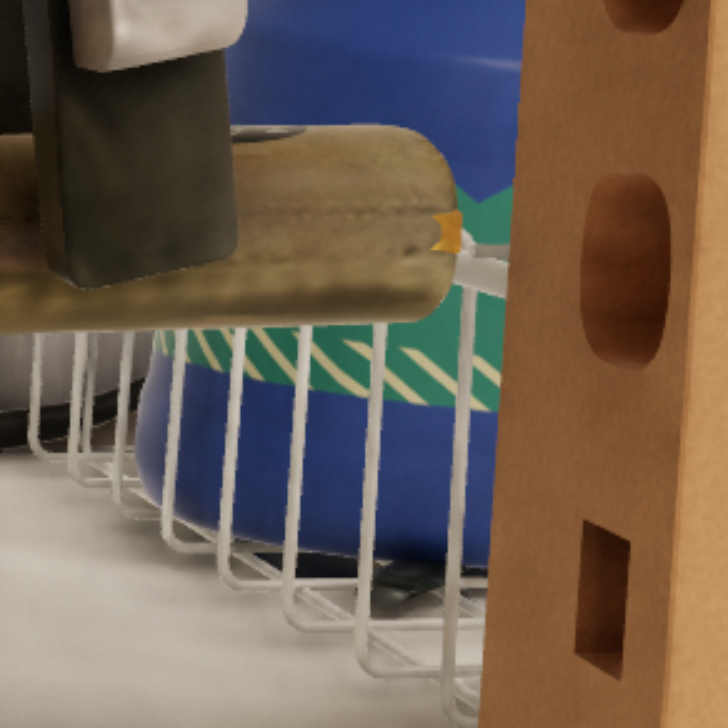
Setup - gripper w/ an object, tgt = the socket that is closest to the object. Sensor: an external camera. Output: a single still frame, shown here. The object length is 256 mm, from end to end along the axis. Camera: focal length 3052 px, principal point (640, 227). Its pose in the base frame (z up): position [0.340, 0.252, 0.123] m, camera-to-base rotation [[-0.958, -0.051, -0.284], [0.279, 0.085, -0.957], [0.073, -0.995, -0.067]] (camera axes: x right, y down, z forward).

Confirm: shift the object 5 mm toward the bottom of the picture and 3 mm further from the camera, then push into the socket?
Not yet. Swing the object's rear end 4° toward the top of the picture and 15° further from the camera, pivoting on its leading end. Then make that move, and slide it straight in.
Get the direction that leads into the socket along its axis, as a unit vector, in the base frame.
[-1.00, -0.08, 0.00]
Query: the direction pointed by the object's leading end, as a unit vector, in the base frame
[-0.94, -0.34, 0.05]
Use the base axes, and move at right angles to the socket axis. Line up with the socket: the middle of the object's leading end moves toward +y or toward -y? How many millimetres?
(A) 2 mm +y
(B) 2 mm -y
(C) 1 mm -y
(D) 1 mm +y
B
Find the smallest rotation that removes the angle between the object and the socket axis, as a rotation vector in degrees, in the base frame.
[0, -3, -15]
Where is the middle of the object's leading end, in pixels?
(394, 222)
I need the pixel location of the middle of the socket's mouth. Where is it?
(624, 269)
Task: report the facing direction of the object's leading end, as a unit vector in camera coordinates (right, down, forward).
[0.81, -0.03, 0.59]
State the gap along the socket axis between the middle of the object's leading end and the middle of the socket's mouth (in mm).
34
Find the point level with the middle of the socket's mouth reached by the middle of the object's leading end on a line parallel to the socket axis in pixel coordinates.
(632, 233)
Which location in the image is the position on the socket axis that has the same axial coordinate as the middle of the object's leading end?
(387, 259)
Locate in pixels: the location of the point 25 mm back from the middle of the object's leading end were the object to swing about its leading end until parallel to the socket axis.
(208, 214)
